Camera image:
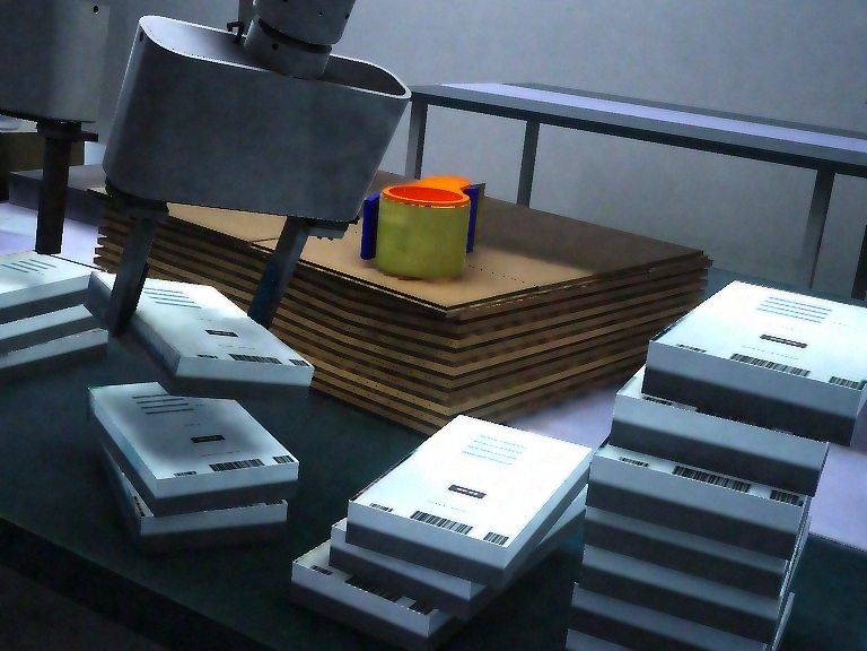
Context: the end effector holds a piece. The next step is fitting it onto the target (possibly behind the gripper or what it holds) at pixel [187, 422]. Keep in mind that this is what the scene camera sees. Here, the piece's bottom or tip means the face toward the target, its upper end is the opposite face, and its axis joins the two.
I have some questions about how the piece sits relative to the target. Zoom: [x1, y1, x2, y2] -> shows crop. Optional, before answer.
[80, 220, 430, 570]
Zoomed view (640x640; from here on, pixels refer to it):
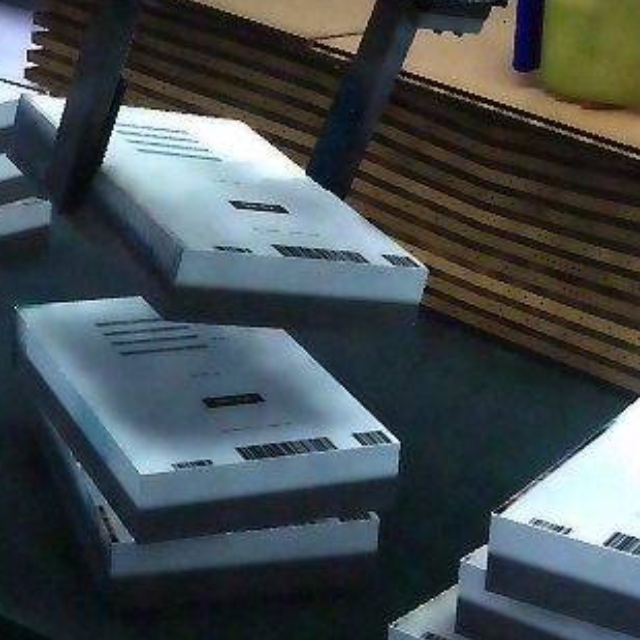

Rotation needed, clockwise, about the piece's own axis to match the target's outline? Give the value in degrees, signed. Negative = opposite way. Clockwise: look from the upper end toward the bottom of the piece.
4

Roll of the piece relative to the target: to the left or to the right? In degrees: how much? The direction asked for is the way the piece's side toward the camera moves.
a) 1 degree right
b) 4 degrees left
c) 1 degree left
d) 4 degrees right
d

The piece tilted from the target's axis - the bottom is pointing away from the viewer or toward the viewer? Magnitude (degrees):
toward, 1 degree

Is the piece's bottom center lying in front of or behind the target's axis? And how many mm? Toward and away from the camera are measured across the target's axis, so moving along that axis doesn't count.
behind, 3.4 mm

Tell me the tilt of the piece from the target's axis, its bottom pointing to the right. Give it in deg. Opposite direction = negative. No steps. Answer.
-11

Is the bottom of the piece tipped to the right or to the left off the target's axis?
left
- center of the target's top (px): [196, 370]
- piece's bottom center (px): [199, 242]
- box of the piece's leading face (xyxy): [5, 155, 410, 337]
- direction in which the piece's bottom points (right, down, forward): [-0.28, 0.93, 0.22]
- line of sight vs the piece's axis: 73 degrees
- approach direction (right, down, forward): [-0.10, 0.95, 0.28]
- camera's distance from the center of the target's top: 75.2 cm
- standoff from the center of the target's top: 45.7 mm
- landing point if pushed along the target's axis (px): [193, 366]
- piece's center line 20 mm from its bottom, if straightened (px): [201, 187]
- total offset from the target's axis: 3.6 mm
